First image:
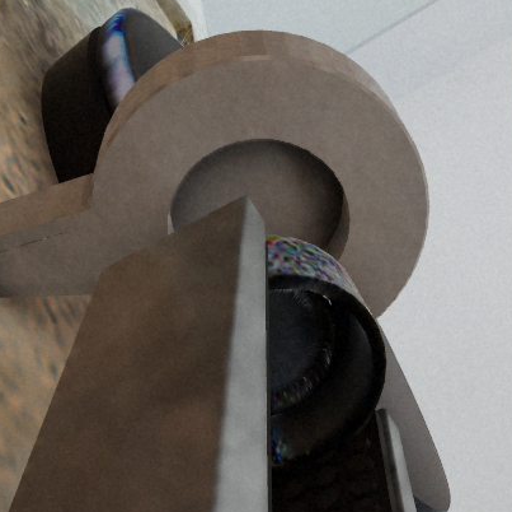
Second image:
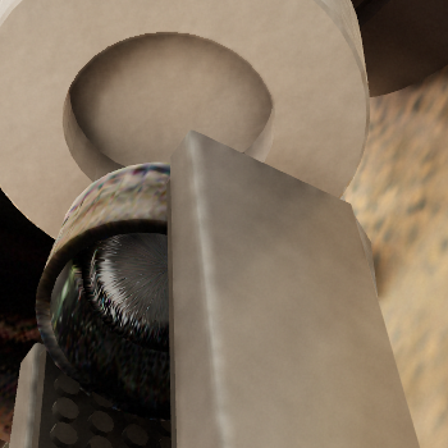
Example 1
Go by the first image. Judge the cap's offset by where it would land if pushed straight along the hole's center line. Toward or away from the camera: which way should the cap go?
Toward the camera

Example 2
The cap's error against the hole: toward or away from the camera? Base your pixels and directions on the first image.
Away

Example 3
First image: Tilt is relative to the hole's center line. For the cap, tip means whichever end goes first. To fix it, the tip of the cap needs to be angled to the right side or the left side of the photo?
It needs to be angled to the right side.

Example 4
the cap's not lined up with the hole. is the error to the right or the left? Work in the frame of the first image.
to the left

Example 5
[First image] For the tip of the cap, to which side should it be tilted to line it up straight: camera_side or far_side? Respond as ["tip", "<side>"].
["tip", "camera_side"]
